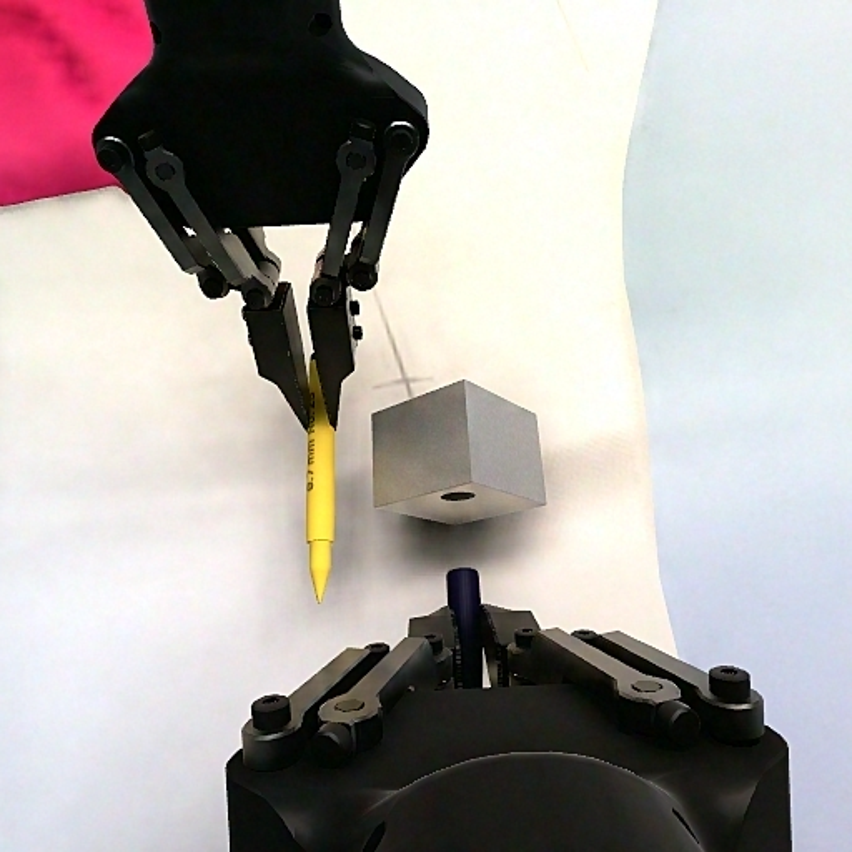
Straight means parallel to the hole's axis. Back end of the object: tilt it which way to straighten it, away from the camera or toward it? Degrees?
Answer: Away from the camera, 9°

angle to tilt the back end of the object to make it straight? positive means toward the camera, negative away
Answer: -9°
